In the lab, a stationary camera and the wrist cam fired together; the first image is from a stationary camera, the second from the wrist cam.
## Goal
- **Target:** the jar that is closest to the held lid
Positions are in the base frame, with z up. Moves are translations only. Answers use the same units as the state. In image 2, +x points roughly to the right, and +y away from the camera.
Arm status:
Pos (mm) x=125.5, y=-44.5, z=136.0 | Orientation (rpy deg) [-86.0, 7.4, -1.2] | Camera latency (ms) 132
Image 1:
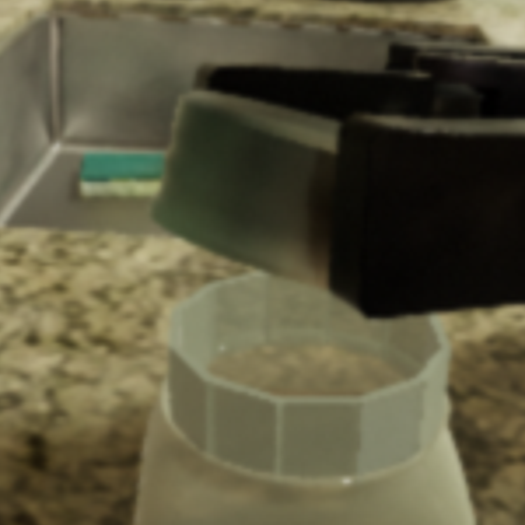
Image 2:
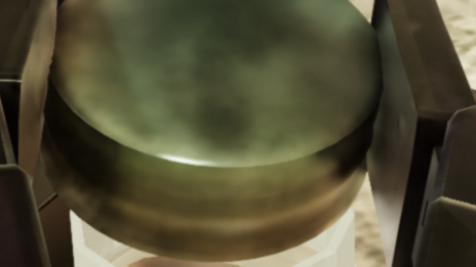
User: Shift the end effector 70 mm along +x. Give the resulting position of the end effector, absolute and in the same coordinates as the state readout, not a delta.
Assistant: x=195.5, y=-44.5, z=136.0
